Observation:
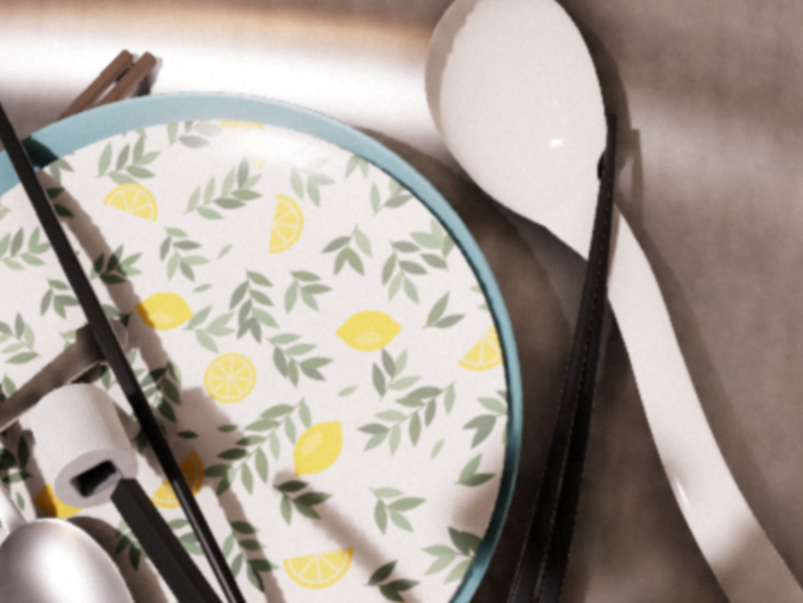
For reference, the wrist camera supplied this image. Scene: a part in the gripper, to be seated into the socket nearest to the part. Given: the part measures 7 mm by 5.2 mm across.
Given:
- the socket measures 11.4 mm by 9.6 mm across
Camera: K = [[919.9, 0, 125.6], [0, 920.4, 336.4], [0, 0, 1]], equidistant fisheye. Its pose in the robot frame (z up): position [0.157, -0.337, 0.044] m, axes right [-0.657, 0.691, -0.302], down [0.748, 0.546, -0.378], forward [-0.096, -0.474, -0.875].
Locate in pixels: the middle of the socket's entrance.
(96, 479)
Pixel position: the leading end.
(122, 487)
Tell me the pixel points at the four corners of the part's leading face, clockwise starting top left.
(119, 476), (136, 476), (125, 498), (107, 498)
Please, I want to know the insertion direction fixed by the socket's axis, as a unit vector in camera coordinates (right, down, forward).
[-0.31, -0.63, 0.71]
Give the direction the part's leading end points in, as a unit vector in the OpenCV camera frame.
[-0.45, -0.55, 0.70]
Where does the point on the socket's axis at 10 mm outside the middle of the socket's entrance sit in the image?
(108, 508)
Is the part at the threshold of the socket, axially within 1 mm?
No
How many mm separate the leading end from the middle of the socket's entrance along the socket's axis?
13 mm
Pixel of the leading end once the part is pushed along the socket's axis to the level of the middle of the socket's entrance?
(106, 449)
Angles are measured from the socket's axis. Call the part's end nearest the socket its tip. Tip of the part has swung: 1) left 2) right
1
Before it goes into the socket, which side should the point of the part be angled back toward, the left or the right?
It should be angled back toward the right.
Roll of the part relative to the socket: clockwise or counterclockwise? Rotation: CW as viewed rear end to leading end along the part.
Counterclockwise
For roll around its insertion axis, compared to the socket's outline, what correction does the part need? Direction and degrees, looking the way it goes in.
Clockwise 39°
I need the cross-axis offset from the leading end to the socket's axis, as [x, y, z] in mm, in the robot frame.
[7.5, -0.2, -8.0]
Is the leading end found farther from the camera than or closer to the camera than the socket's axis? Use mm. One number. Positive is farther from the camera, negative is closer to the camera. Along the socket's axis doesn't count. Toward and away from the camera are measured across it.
-10
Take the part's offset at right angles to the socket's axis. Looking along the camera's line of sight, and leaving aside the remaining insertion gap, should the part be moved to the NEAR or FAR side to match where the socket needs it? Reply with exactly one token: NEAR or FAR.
FAR
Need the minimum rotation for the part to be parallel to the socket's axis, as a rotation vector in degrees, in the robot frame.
[2, 2, -8]
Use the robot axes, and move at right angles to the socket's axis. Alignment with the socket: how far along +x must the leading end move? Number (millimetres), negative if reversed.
8
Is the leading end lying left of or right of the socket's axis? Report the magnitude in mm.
5 mm right
